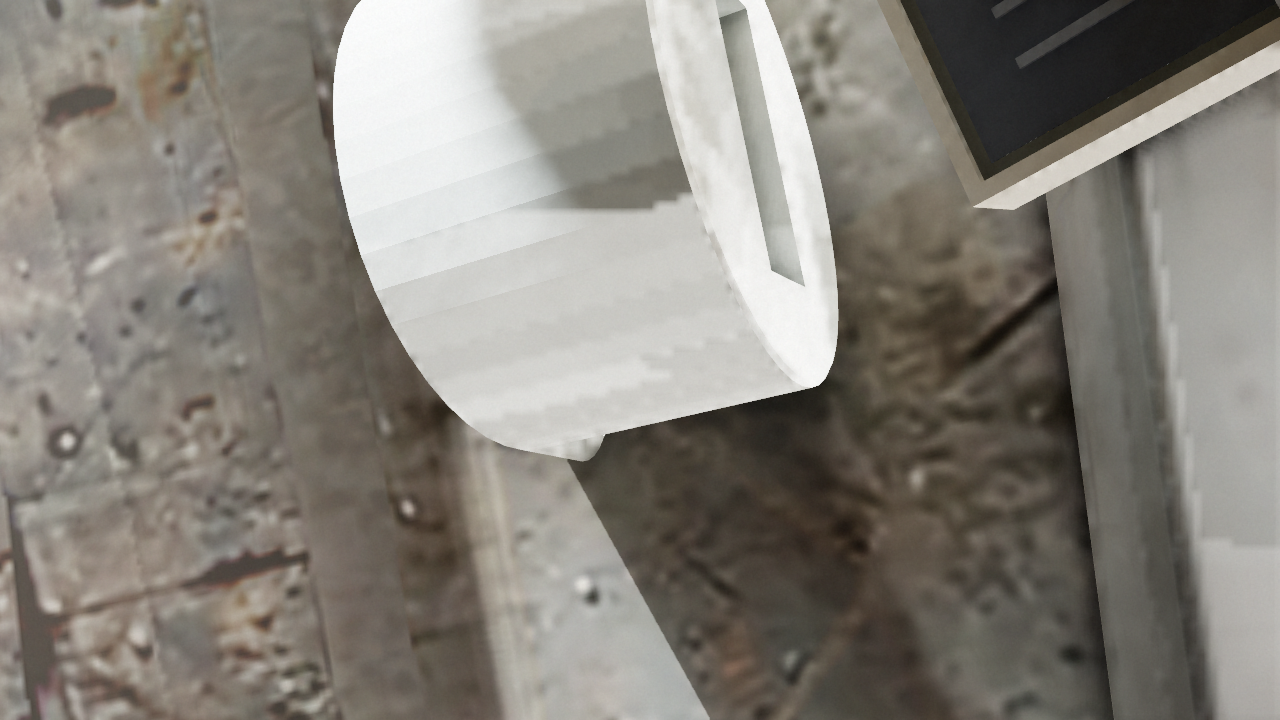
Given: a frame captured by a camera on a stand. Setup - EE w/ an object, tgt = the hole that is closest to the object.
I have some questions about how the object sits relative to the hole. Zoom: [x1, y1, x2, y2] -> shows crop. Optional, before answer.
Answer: [690, 0, 1220, 530]
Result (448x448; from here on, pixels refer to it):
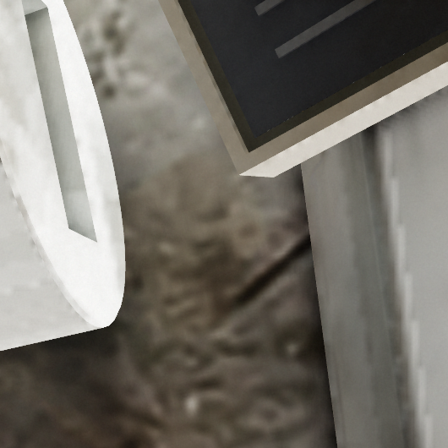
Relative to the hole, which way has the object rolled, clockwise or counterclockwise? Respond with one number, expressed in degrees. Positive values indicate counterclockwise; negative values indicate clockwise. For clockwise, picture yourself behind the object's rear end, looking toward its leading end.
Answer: 3
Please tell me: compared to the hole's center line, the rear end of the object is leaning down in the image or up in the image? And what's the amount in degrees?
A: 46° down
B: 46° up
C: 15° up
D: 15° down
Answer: C
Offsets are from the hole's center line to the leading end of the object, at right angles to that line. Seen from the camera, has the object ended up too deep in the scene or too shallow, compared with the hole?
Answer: Too deep
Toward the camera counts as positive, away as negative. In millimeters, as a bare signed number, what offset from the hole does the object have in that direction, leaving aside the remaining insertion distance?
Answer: -2.5
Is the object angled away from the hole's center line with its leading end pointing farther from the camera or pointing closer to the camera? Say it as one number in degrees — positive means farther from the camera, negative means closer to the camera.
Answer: 14
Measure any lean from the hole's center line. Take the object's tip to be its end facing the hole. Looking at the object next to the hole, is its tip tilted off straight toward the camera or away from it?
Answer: Its tip is tilted off away from the camera.
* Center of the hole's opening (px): x=57, y=110
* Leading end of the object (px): x=203, y=62
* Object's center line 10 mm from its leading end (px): x=260, y=26
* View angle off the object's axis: 73°
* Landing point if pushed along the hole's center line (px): x=60, y=108
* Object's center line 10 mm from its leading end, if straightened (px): x=269, y=41
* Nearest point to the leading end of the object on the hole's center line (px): x=202, y=63
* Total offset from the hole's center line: 2.5 mm
